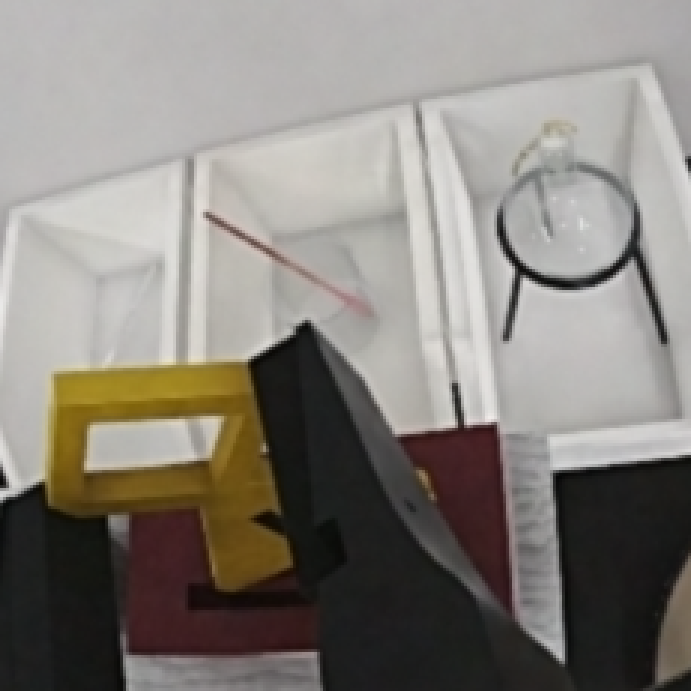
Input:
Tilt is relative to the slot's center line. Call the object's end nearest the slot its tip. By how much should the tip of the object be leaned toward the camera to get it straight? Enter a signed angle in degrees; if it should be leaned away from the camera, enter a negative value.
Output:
-10°
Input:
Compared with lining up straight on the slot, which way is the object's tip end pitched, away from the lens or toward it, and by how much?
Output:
Toward the lens, 10°
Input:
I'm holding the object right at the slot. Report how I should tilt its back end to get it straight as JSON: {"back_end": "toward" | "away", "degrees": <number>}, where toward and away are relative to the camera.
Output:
{"back_end": "toward", "degrees": 10}
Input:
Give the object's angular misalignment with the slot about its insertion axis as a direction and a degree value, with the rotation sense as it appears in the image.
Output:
anticlockwise 17 deg
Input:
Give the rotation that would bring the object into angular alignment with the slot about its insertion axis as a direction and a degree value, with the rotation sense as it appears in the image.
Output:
clockwise 17 deg
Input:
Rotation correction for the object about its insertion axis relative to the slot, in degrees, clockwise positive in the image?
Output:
+17
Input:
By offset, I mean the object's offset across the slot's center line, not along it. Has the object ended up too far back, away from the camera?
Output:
No
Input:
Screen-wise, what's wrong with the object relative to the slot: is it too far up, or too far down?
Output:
It's too far up on the screen.
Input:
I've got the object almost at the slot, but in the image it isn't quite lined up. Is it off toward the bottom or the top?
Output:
top
